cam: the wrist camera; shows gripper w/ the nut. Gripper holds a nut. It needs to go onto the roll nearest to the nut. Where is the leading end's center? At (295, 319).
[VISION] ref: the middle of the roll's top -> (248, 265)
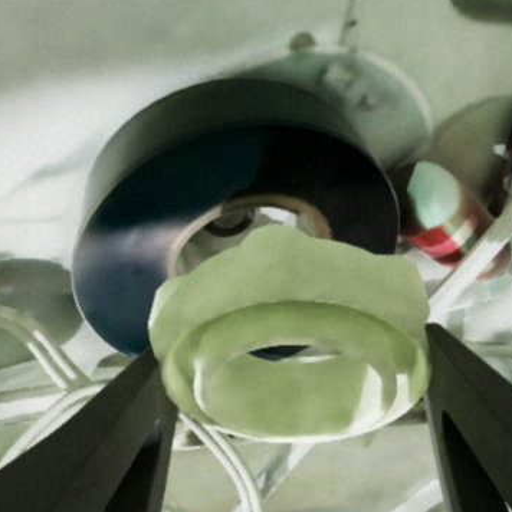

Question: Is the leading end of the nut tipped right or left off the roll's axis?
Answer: right
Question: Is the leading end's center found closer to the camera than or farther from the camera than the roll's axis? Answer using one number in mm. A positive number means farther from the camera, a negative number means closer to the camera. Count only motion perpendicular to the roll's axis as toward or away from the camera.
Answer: -3
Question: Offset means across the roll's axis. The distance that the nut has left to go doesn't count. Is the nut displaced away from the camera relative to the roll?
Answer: No
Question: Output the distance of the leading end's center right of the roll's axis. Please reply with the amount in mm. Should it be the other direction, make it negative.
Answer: 7
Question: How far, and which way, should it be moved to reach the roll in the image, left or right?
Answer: 7 mm left
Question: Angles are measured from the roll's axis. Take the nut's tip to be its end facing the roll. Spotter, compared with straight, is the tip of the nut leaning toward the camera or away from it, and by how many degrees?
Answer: Toward the camera, 3°
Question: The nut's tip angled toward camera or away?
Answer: toward
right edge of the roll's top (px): (401, 217)
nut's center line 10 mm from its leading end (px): (295, 370)
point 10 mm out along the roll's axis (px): (256, 299)
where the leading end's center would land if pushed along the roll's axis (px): (273, 246)
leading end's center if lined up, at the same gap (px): (266, 341)
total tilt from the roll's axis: 15 degrees
